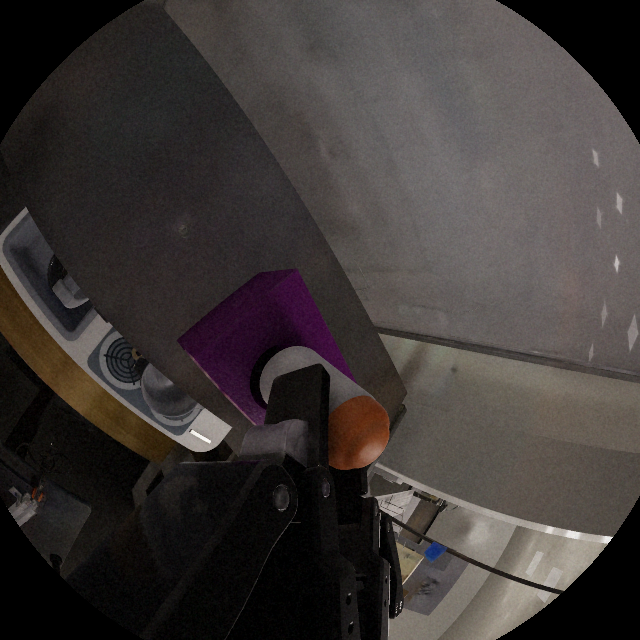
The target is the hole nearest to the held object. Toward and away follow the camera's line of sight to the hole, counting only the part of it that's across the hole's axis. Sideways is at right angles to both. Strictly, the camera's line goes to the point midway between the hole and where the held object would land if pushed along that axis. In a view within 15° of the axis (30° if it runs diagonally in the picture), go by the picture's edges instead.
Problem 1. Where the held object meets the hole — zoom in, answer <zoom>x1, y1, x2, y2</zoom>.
<zoom>190, 230, 480, 520</zoom>
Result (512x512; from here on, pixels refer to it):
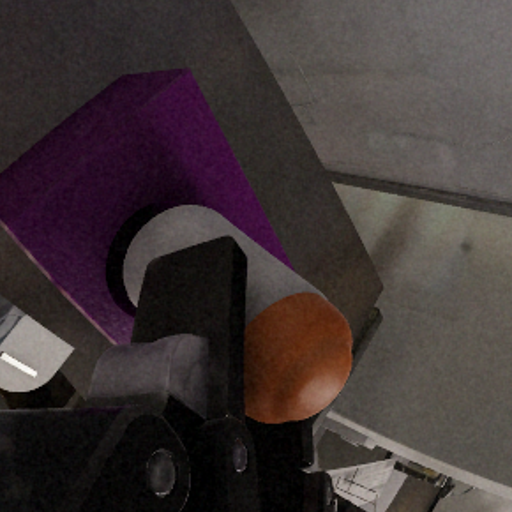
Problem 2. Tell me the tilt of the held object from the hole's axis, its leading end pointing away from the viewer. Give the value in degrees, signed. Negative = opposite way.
+2
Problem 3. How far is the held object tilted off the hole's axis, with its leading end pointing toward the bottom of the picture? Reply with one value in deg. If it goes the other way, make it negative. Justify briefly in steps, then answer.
Leading end at (177, 259)
50 mm back along its center line: (292, 362)
If it were straight, that would be at (321, 320)
The difference has a component of 49.9 px toward the bottom of the picture
At about 4.85 px/mm, that's 49.9 / 4.85 = 10.3 mm
Its back end leans asin(10.3 / 50) = 12° that way, so its leading end points toward the top of the picture
=> -12
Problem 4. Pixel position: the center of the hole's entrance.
(161, 262)
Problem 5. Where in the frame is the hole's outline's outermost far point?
(201, 281)
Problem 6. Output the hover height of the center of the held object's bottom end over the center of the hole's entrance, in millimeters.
3.8
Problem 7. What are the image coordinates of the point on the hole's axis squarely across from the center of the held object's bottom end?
(168, 266)
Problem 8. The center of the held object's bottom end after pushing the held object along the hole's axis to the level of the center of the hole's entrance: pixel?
(169, 255)
